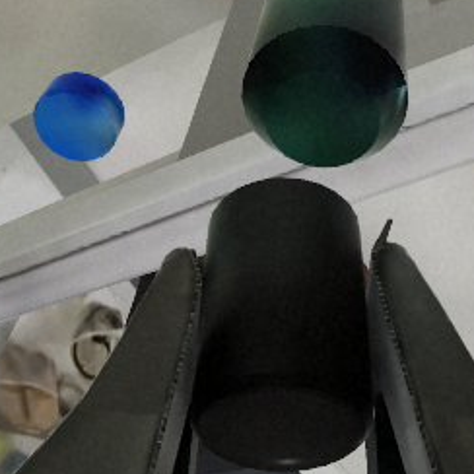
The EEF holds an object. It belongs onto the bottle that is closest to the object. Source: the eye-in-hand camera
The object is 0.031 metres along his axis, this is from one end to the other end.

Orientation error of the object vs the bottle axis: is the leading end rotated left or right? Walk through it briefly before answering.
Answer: Leading end at (284, 234)
30 mm back along its center line: (281, 422)
If it were straight, that would be at (256, 412)
The difference has a component of 26.8 px right
At about 8.88 px/mm, that's 26.8 / 8.88 = 3.0 mm
Its rear end leans asin(3.0 / 30) = 6° that way, so its leading end points left
So: Left

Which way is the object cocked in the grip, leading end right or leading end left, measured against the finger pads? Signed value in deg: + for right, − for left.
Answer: 0

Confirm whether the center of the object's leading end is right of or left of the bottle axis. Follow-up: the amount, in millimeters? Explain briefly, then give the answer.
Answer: Leading end at (284, 234), bottle at (322, 121)
Gap along the axis ≈ 27.6 mm
Pushed straight on, it lands at (301, 122)
Its miss has a component of 20.6 px left
Scale that way ≈ 6.11 px/mm
Offset = 20.6 / 6.11 = 3.4 mm
So: Left, 3.4 mm

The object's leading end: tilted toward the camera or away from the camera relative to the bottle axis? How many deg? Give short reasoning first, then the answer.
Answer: Leading end at (284, 234)
30 mm back along its center line: (281, 422)
If it were straight, that would be at (256, 412)
The difference has a component of 7.5 px away from the camera
At about 5.02 px/mm, that's 7.5 / 5.02 = 1.5 mm
Its rear end leans asin(1.5 / 30) = 3° that way, so its leading end points toward the camera
So: Toward, 3°

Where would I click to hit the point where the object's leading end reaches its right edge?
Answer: (359, 239)

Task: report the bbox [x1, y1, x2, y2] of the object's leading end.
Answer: [208, 177, 360, 284]

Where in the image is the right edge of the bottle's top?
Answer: (383, 130)

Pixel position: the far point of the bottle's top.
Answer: (315, 170)

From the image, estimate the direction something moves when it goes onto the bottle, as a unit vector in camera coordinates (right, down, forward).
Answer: [0.13, -0.64, 0.76]
